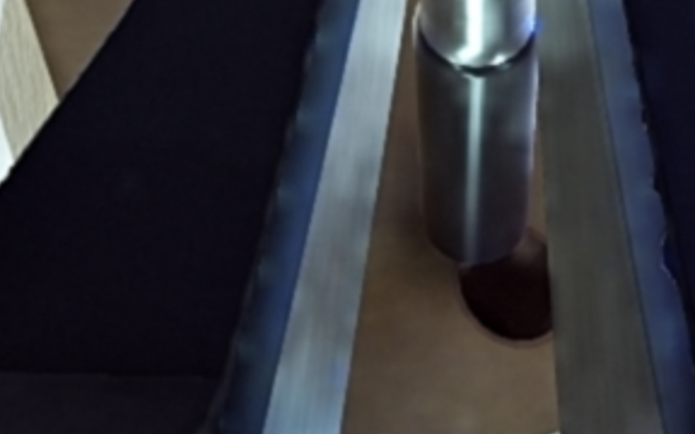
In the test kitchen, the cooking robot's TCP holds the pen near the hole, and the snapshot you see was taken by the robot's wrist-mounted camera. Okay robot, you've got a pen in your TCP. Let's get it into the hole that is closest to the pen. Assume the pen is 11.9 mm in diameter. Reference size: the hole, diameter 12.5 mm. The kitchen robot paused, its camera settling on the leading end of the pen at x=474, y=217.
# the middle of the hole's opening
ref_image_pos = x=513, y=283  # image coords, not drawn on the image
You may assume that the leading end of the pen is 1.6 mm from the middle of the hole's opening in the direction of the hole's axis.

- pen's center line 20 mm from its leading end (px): x=475, y=126
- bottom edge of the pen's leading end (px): x=475, y=269
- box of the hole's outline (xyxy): [459, 228, 567, 340]
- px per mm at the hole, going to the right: 8.8
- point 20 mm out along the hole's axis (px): x=573, y=201
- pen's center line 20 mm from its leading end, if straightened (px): x=530, y=131
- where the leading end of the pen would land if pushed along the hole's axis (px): x=470, y=223
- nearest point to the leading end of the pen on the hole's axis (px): x=518, y=277

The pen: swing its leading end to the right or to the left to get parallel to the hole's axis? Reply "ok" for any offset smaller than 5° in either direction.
left

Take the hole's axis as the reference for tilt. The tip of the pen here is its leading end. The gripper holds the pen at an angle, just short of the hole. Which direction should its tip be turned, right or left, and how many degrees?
Left, 16 degrees

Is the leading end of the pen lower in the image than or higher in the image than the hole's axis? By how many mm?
6.2 mm higher

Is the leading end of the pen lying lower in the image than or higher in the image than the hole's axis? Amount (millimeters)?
6.2 mm higher

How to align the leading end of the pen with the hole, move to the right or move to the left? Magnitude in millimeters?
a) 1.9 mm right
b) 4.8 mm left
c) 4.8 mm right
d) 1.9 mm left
c

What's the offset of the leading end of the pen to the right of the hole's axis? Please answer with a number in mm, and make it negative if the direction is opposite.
-4.8
